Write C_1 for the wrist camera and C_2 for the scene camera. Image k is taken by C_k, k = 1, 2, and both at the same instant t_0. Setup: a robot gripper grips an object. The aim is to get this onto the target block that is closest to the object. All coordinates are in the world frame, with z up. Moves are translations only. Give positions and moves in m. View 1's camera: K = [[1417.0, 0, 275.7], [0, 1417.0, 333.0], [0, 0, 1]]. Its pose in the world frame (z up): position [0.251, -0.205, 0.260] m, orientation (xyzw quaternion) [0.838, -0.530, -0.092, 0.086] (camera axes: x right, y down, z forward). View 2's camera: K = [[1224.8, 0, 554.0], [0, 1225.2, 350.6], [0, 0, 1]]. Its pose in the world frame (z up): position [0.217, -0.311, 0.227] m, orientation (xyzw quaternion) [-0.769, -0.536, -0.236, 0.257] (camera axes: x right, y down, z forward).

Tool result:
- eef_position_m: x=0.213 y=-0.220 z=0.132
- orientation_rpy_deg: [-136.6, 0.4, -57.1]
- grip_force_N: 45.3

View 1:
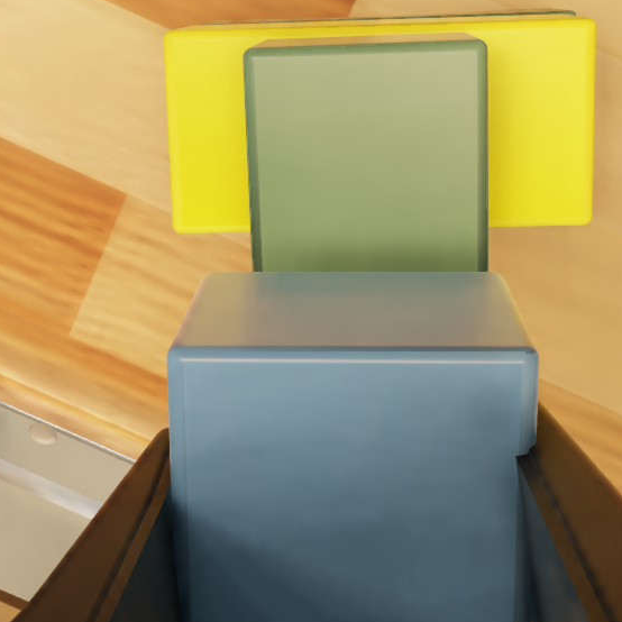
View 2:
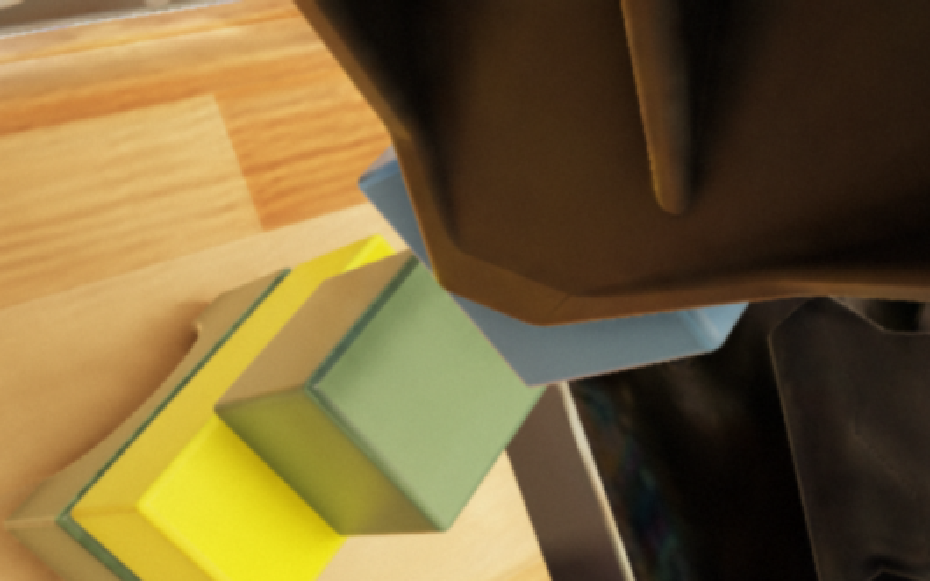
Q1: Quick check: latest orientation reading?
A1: [-136.6, 0.4, -57.1]
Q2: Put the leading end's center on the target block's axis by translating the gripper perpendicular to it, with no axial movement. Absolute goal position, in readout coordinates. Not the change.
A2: x=0.232 y=-0.213 z=0.132
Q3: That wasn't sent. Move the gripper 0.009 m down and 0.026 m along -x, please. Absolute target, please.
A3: x=0.187 y=-0.220 z=0.123
